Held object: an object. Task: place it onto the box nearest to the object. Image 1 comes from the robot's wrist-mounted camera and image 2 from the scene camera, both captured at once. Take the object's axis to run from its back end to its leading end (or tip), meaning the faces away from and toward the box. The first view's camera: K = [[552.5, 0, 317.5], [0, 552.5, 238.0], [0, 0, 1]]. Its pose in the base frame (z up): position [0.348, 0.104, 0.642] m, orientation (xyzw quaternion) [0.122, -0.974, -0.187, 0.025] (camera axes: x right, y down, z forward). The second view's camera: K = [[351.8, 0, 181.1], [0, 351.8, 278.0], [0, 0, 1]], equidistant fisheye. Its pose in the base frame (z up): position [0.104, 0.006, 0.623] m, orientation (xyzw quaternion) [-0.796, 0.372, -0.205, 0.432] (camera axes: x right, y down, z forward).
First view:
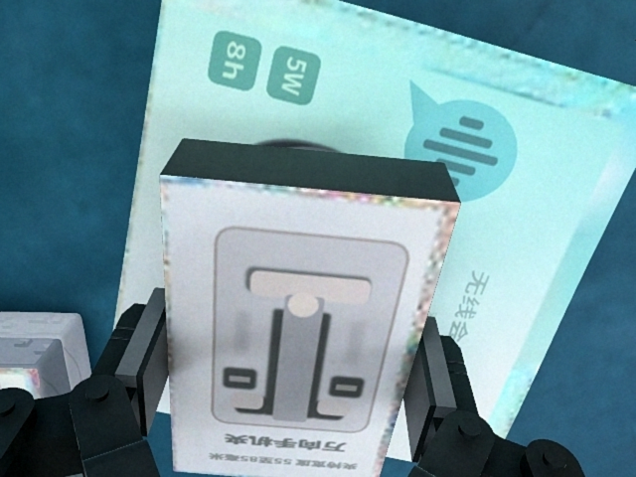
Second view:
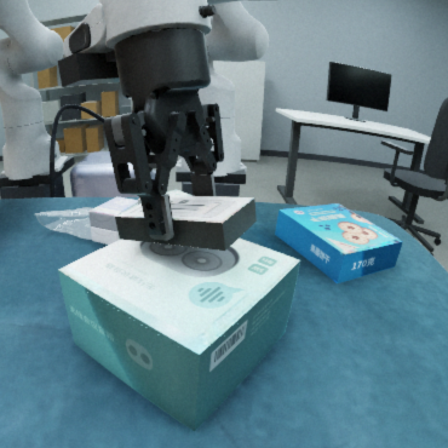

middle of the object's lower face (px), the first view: [296, 309]
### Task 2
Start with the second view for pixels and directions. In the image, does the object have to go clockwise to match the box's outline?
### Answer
Yes.
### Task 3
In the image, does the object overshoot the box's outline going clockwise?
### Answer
No.
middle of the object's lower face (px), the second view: [187, 230]
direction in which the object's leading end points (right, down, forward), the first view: [0.03, -0.53, 0.85]
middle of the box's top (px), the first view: [355, 264]
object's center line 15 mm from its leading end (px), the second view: [185, 214]
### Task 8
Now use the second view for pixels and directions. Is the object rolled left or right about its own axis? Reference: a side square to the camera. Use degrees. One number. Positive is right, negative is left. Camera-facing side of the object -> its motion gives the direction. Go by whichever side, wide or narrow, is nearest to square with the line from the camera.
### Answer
-34
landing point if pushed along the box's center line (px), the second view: [186, 252]
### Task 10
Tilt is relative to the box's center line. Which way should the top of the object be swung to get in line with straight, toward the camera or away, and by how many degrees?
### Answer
Toward the camera, 6°
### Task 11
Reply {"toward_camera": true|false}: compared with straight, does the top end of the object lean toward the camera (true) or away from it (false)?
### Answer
{"toward_camera": false}
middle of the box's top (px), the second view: [182, 263]
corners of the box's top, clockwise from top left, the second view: [56, 269], [172, 214], [302, 259], [200, 356]
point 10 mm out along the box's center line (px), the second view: [182, 254]
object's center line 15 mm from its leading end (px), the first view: [293, 342]
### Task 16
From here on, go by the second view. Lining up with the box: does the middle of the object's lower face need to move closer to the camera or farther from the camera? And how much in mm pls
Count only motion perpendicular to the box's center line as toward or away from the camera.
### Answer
20.7 mm closer
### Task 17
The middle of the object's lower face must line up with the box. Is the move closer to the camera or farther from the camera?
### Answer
closer
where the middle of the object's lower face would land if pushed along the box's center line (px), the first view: [298, 277]
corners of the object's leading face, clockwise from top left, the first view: [181, 133], [445, 162], [377, 434], [188, 416]
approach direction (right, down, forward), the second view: [0.00, 0.84, 0.54]
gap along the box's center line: 23.7 mm
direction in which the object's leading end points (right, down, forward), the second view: [0.14, 0.88, 0.45]
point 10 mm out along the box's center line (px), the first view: [357, 276]
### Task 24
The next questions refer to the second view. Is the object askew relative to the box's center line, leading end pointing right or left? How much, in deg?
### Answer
8 deg right
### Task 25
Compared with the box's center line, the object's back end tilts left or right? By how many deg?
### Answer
8 deg left
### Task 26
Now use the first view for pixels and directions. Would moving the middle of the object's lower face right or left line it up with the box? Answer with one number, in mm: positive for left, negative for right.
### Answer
-20.6
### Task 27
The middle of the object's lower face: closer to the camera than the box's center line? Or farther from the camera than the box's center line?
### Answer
farther
